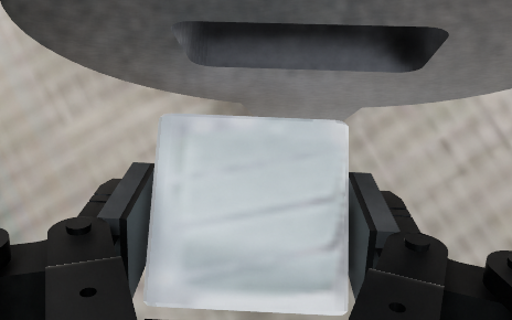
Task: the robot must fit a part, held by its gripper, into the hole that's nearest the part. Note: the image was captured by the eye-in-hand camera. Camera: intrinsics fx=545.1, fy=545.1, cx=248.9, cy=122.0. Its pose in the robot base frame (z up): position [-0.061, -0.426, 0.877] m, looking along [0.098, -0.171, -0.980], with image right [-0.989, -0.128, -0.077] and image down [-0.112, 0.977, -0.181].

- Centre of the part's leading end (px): (253, 126)
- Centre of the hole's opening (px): (305, 49)
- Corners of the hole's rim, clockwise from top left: (165, 20), (456, 27), (417, 73), (193, 66)
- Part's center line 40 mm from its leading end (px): (247, 269)
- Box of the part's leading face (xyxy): [156, 110, 351, 139]
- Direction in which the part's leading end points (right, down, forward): [0.05, -0.97, 0.23]
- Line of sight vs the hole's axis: 72°
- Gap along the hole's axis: 12 mm
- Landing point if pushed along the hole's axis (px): (255, 86)
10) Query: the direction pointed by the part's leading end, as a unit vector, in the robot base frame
[0.09, -0.99, -0.05]
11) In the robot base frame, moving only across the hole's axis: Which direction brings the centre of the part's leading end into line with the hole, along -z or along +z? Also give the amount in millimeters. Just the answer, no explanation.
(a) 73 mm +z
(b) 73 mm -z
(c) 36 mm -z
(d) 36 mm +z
d
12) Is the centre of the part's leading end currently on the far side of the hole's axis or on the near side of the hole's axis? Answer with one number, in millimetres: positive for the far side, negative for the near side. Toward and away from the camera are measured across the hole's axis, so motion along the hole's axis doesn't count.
36
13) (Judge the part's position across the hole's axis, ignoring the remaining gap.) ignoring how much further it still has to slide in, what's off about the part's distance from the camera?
it's too far
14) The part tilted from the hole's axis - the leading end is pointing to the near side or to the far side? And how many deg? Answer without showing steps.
Far side, 3°
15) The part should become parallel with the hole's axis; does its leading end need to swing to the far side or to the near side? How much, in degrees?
Near side, 3°
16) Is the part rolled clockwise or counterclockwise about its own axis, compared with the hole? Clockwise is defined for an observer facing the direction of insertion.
Clockwise
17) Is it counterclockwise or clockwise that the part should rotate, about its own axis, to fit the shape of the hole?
Counterclockwise
